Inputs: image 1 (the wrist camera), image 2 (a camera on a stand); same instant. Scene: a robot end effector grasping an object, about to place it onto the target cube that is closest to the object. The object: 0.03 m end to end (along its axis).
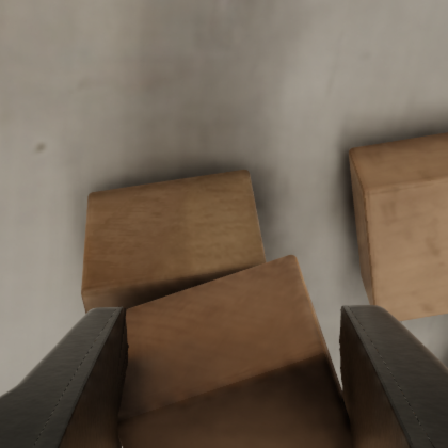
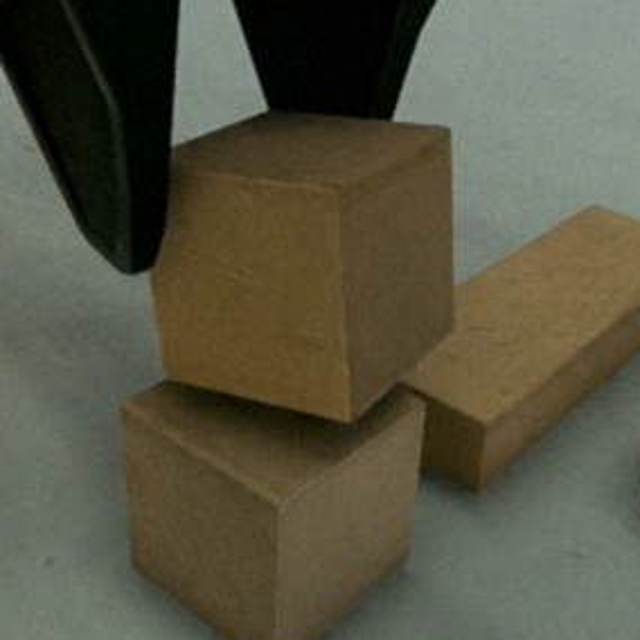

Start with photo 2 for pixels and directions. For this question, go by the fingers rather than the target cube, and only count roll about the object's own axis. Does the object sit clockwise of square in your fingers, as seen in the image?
No

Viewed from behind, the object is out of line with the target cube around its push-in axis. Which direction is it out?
Counterclockwise

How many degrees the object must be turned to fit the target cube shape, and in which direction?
10° clockwise

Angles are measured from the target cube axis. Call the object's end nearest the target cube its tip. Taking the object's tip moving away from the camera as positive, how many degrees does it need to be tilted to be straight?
7°

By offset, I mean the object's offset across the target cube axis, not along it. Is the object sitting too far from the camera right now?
Yes

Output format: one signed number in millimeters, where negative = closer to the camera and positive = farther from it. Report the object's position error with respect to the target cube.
6

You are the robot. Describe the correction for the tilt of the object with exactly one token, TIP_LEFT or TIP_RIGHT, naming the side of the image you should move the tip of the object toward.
TIP_LEFT

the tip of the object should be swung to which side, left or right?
left
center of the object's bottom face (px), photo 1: (234, 358)
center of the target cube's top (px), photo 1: (186, 350)
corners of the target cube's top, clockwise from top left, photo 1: (78, 292), (267, 263), (286, 404), (112, 431)
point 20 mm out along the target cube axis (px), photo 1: (192, 440)
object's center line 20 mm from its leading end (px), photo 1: (245, 432)
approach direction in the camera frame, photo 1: [-0.08, -0.46, 0.88]
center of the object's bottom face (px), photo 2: (314, 355)
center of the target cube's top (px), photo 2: (276, 400)
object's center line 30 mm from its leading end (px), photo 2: (298, 143)
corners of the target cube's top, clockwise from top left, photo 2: (114, 401), (275, 318), (431, 399), (278, 506)
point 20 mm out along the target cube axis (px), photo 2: (279, 270)
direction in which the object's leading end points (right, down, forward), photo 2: [0.03, 0.91, 0.41]
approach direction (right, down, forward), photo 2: [-0.09, 0.85, 0.52]
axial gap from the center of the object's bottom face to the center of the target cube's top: 4 mm
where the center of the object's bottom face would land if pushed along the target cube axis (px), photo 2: (313, 377)
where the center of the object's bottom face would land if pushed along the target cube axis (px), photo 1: (232, 343)
